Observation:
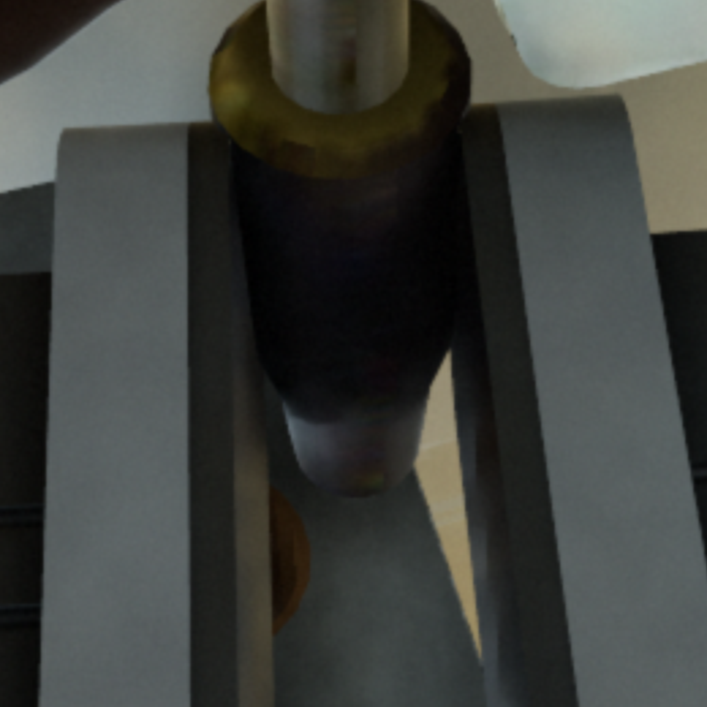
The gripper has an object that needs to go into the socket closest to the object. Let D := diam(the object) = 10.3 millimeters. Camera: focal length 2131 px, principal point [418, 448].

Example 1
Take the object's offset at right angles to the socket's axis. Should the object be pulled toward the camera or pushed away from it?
pulled

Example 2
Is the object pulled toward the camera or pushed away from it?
pushed

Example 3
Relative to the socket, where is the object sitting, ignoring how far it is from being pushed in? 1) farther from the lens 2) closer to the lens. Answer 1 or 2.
1

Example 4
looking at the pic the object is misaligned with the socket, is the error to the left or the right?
to the right

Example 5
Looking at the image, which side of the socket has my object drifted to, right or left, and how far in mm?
Right, 8.7 mm

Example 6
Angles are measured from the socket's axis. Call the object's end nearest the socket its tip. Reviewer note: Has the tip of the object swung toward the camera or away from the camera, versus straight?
The tip has swung 1.9° toward the camera.

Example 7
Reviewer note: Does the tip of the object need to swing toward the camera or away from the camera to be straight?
The tip needs to swing 1.9° away from the camera.
